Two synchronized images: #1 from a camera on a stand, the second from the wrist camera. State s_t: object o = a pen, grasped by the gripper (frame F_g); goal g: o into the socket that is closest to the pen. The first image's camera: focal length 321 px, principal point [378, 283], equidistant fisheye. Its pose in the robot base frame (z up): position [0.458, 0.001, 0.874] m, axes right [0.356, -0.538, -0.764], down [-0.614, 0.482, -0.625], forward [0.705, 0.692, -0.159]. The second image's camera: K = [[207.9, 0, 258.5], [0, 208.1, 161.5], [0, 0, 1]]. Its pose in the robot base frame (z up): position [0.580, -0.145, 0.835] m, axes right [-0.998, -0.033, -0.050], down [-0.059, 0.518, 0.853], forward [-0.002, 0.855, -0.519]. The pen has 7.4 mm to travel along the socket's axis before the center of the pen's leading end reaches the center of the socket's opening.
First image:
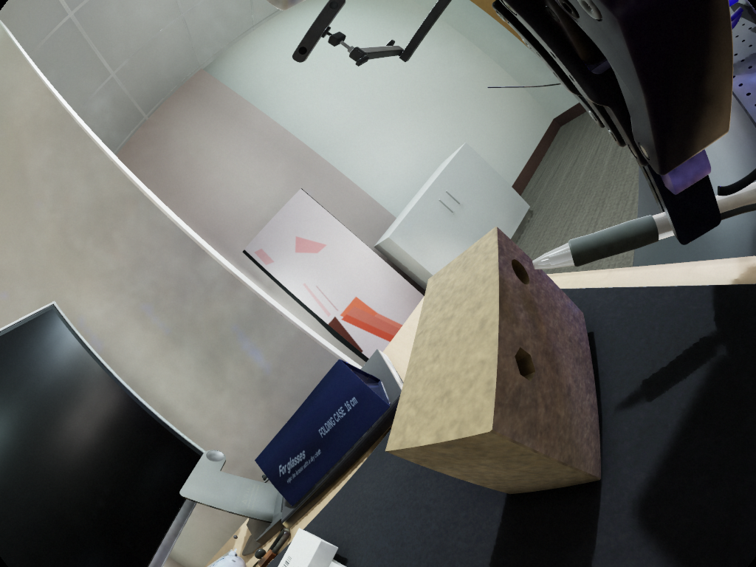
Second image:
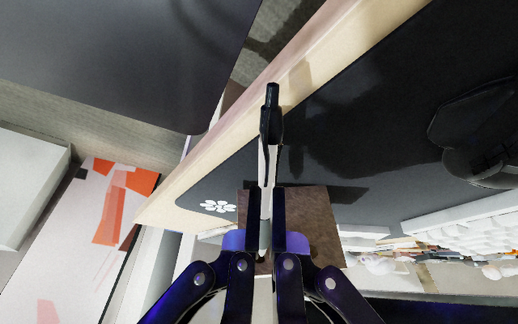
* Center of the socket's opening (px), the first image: [520, 271]
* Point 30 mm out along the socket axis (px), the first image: [576, 233]
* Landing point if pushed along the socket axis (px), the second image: [261, 255]

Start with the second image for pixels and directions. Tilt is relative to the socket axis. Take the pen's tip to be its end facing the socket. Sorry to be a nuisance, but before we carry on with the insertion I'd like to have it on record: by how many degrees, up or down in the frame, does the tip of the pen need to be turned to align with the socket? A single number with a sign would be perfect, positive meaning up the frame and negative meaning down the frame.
+20°

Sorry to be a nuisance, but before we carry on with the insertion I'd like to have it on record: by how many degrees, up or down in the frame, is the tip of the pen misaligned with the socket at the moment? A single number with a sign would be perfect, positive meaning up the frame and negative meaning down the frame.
-20°
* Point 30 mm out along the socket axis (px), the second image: [260, 250]
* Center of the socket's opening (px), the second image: [259, 255]
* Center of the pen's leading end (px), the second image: [261, 254]
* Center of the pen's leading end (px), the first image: [533, 265]
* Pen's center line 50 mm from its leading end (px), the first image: [643, 231]

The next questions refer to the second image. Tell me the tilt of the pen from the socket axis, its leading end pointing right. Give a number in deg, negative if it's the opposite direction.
0
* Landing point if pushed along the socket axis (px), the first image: [520, 273]
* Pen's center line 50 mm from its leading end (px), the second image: [264, 218]
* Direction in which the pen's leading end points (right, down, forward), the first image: [-0.77, 0.25, 0.58]
